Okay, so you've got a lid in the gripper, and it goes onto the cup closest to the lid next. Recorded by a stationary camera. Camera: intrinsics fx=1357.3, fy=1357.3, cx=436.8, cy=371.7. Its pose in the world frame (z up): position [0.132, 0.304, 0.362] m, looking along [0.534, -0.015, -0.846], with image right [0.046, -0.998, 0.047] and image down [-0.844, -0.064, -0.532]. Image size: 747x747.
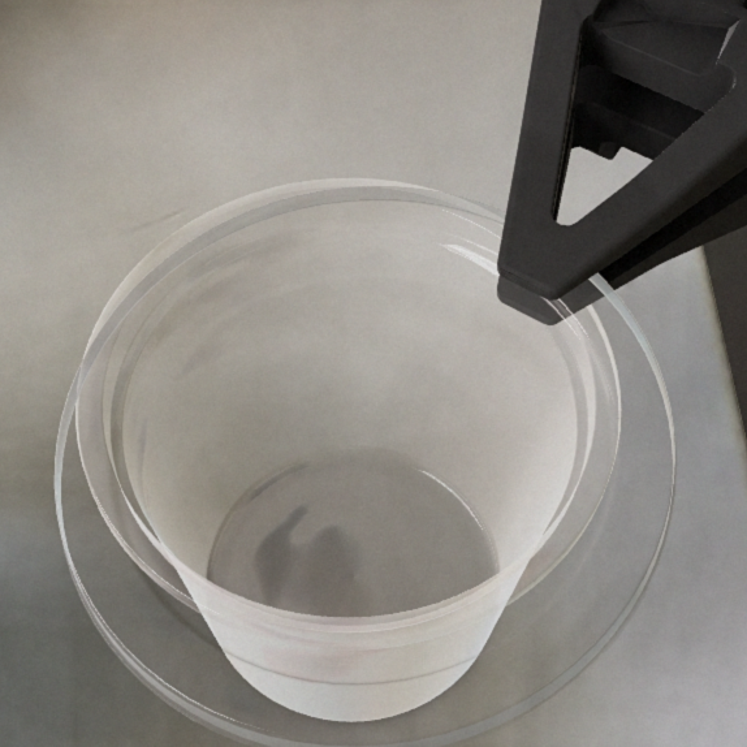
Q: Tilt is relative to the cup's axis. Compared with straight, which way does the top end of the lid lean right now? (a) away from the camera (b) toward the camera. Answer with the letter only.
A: b
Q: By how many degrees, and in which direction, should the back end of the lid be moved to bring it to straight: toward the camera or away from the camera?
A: 3°, away from the camera
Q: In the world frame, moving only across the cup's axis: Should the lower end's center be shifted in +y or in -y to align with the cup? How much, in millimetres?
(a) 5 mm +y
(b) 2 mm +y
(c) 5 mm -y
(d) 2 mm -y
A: a
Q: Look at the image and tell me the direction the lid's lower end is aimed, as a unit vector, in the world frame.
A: [0.06, -0.07, -1.00]
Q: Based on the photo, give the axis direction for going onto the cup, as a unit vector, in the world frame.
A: [0.00, 0.00, -1.00]
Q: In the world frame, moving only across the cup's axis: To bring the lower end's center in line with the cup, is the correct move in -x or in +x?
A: +x
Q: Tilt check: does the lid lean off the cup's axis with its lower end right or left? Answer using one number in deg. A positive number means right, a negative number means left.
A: 4
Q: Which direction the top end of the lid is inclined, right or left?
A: It is inclined to the left.
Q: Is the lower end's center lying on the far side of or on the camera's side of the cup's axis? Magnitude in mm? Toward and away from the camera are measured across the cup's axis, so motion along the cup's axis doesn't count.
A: camera's side, 22 mm
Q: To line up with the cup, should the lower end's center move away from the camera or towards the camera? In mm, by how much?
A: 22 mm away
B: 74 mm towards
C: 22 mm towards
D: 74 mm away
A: A
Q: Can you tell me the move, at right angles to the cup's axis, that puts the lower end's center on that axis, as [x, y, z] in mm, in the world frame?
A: [22.1, 4.8, 0.0]
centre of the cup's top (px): (351, 384)
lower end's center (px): (366, 449)
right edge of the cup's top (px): (621, 383)
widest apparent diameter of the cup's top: 545 px
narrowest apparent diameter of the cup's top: 462 px
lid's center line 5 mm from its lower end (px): (364, 439)
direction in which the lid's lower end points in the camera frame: [0.03, 0.49, 0.87]
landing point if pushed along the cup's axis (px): (366, 474)
